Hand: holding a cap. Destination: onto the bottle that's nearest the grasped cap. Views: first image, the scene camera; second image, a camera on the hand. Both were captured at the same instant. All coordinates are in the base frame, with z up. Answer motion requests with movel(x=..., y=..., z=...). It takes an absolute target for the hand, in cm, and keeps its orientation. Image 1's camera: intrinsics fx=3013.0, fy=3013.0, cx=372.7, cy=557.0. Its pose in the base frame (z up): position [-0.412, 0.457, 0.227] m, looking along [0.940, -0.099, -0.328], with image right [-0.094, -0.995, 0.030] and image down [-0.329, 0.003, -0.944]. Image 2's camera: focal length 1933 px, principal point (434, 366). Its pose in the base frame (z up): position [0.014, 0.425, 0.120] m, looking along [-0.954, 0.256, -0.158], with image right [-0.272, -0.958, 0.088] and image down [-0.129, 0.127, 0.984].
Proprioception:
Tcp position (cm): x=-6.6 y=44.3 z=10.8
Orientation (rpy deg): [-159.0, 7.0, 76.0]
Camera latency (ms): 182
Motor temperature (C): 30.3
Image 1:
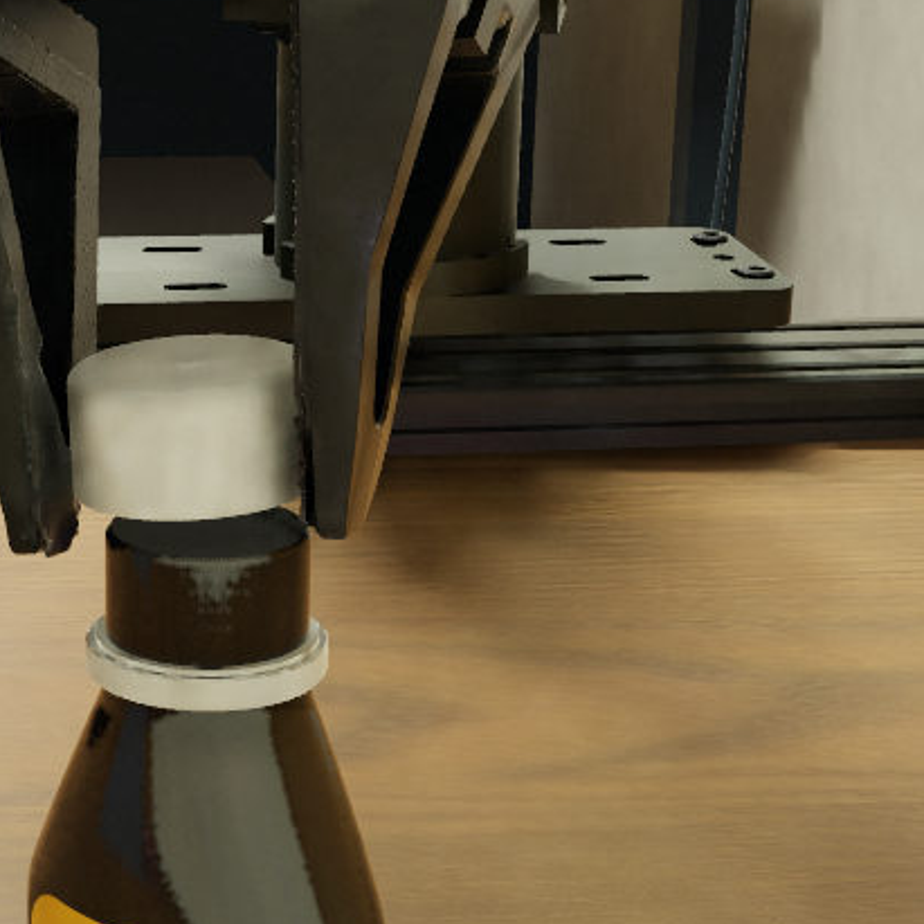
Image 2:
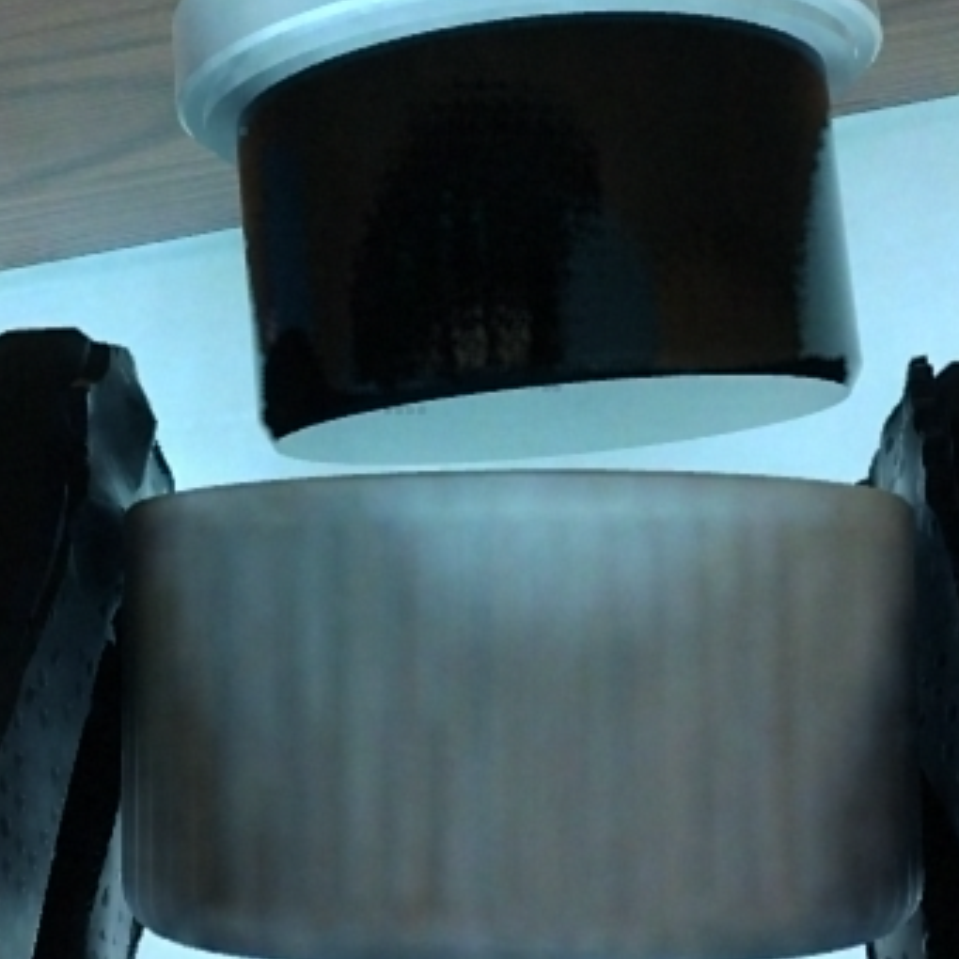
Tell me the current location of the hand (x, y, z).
x=-6.6 y=44.3 z=10.8
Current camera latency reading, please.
182 ms
